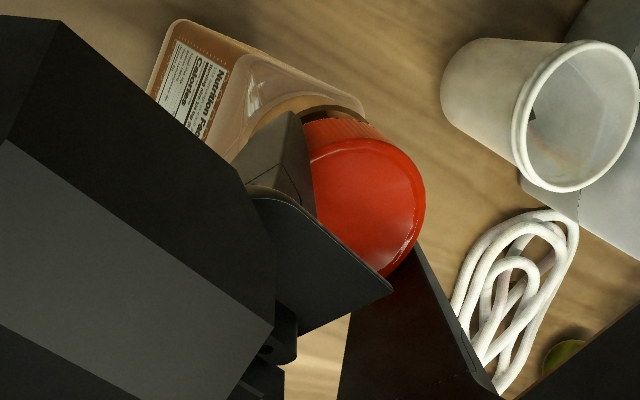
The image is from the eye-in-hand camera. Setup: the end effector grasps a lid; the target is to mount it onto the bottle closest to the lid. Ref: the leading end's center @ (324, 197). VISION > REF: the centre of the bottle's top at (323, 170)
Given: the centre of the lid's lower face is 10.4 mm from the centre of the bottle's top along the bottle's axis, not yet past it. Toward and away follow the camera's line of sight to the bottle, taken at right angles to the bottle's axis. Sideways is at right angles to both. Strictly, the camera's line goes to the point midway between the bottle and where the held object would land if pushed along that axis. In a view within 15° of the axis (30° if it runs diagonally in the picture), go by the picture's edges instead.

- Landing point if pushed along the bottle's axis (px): (307, 184)

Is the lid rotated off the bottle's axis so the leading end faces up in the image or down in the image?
Up

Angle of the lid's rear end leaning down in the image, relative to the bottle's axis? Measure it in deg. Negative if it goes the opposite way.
7

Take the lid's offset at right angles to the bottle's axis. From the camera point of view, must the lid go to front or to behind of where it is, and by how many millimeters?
To behind, 1.6 mm
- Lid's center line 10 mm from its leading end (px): (339, 215)
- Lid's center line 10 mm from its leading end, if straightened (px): (343, 212)
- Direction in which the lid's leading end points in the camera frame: [-0.36, -0.44, 0.82]
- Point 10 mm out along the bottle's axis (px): (340, 183)
